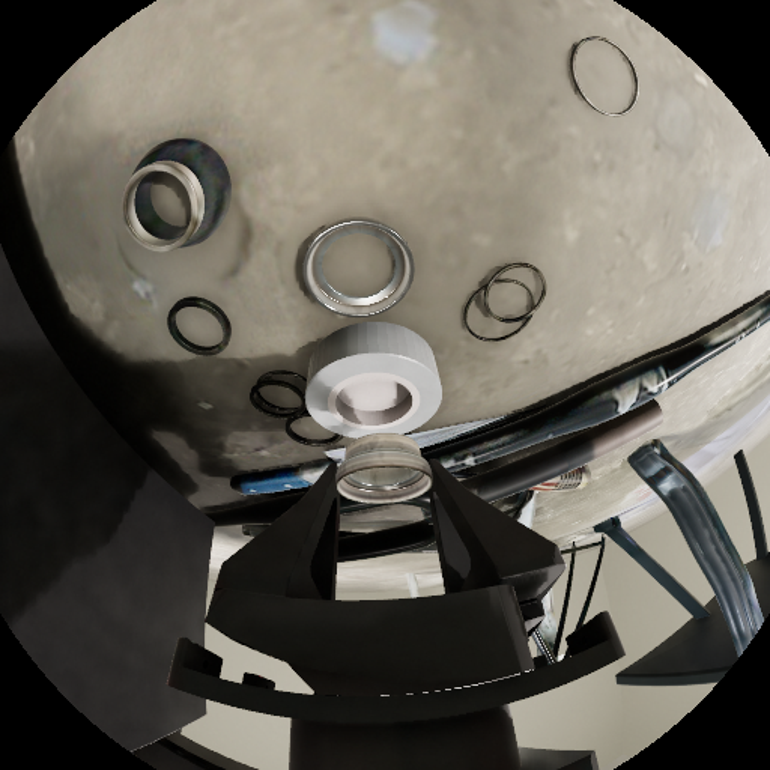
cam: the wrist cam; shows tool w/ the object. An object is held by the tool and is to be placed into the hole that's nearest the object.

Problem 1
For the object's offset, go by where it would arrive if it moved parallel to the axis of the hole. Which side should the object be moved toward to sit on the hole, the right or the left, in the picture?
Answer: left
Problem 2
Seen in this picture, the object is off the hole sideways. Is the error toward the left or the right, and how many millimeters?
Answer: Toward the right, 2.6 mm
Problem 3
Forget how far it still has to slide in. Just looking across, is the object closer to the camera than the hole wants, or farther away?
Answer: closer
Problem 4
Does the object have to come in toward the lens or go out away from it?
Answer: out
